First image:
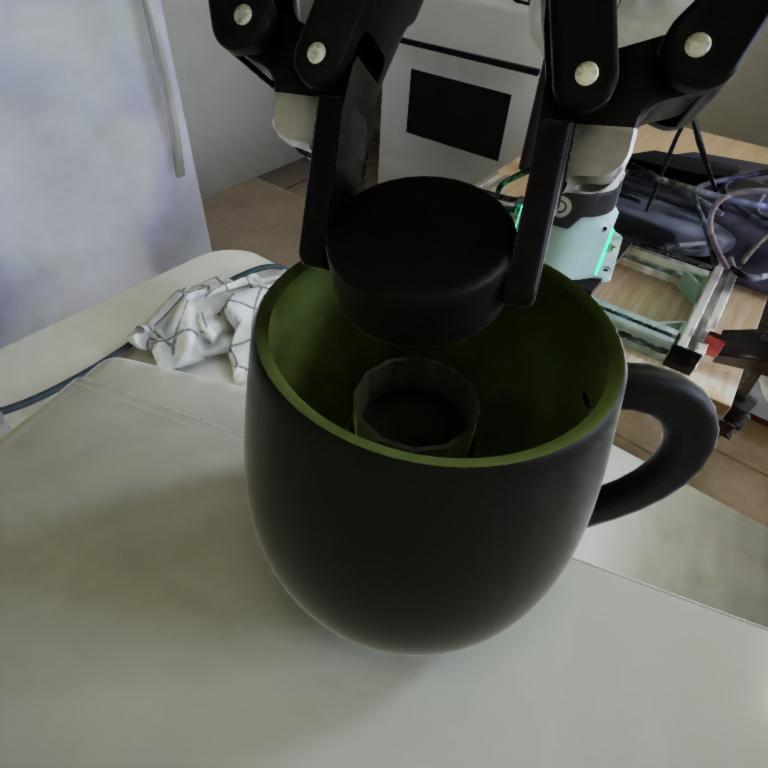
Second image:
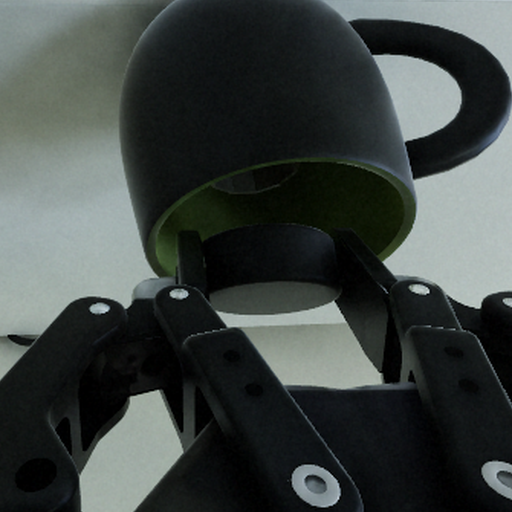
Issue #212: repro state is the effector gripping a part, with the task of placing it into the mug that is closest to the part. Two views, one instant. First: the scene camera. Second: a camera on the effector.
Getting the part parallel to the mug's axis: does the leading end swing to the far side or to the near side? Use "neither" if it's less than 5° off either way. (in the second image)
far side
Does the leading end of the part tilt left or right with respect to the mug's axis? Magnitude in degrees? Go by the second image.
right, 6°
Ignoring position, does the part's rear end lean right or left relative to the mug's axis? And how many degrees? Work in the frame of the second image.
left, 6°
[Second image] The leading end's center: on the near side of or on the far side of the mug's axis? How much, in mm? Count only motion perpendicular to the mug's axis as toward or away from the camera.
near side, 8.3 mm
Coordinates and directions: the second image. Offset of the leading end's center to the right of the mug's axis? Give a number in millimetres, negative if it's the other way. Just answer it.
-4.7
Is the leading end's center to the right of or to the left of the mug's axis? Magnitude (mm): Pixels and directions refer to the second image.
left, 4.7 mm
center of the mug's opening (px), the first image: (437, 322)
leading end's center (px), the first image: (420, 284)
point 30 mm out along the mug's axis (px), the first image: (456, 205)
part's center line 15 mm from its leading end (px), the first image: (420, 235)
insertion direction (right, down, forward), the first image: [-0.06, 0.71, 0.70]
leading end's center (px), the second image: (262, 246)
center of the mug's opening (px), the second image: (277, 243)
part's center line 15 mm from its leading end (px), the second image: (267, 293)
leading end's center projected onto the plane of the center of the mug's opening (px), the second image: (260, 233)
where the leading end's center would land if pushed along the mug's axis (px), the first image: (418, 300)
